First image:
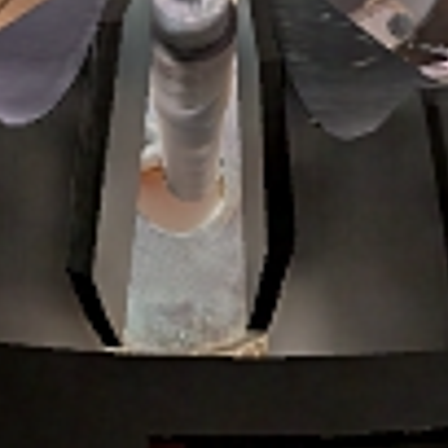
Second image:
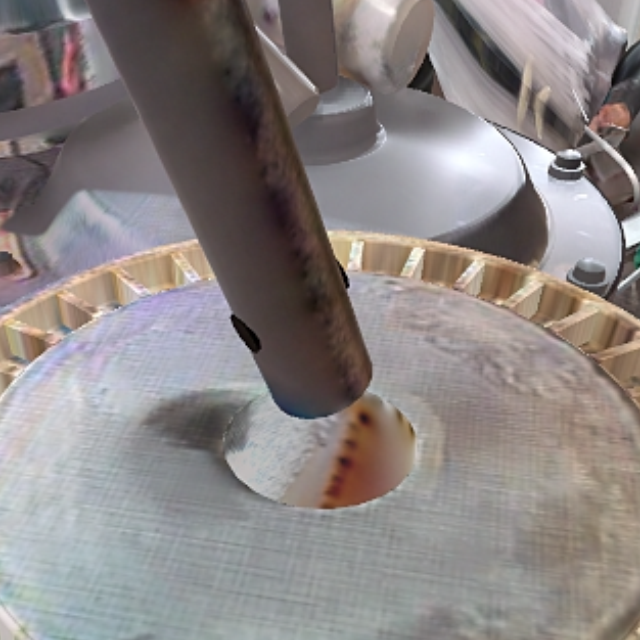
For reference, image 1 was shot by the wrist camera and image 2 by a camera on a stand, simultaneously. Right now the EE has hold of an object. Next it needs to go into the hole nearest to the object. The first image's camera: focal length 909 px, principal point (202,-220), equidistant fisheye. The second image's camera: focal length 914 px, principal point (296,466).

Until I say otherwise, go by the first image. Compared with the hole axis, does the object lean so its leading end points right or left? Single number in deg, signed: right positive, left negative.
19
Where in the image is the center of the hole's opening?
(178,184)
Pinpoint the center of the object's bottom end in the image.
(191,176)
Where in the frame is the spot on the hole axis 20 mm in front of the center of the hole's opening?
(203,167)
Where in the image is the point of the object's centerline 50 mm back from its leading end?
(190,121)
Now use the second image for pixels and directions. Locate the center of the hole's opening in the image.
(320,441)
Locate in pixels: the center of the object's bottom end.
(322,381)
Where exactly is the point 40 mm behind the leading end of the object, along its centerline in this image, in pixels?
(211,108)
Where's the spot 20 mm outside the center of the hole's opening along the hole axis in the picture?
(324,320)
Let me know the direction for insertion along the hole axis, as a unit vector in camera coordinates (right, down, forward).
[-0.01, 0.74, 0.67]
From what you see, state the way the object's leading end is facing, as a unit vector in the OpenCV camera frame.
[0.31, 0.63, 0.71]
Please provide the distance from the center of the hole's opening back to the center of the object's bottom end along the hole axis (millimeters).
10.4 mm
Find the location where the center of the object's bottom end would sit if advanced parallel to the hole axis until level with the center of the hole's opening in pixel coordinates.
(320,441)
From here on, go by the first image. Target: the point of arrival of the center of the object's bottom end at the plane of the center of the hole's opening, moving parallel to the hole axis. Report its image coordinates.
(178,184)
